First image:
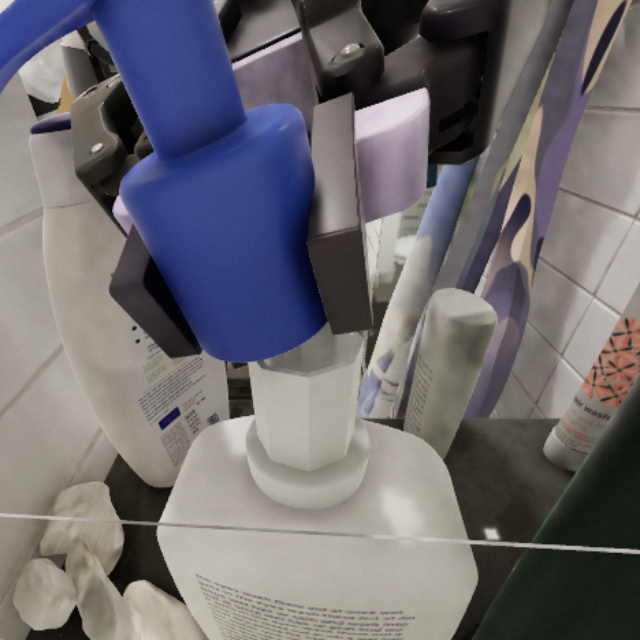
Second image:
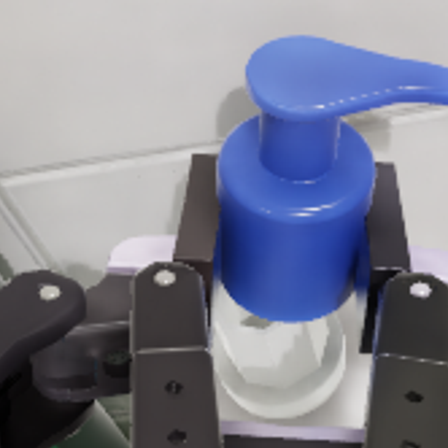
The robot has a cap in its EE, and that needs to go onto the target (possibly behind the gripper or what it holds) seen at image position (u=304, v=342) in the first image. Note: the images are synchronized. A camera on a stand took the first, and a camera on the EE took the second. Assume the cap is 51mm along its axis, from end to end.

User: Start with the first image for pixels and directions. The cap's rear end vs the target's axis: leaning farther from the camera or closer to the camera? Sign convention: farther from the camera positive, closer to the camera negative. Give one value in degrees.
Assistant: -7
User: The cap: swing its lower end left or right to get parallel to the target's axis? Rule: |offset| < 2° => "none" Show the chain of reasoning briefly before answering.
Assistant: Lower end at (264, 311)
30 mm back along its center line: (206, 151)
If it were straight, that would be at (249, 135)
The difference has a component of 42.0 px left
At about 6.52 px/mm, that's 42.0 / 6.52 = 6.4 mm
Its rear end leans asin(6.4 / 30) = 12° that way, so its lower end points right
Answer: left
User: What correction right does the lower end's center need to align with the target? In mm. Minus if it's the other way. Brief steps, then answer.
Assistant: Lower end at (264, 311), target at (304, 342)
Gap along the axis ≈ 7.2 mm
Pushed straight on, it lands at (267, 341)
Its miss has a component of 36.9 px left
Scale that way ≈ 4.63 px/mm
Offset = 36.9 / 4.63 = 8.0 mm
Answer: 8.0
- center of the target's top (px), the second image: (256, 284)
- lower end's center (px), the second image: (288, 265)
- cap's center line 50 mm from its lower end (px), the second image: (303, 75)
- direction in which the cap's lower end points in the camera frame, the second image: [-0.03, 0.62, 0.79]
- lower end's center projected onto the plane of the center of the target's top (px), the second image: (293, 282)
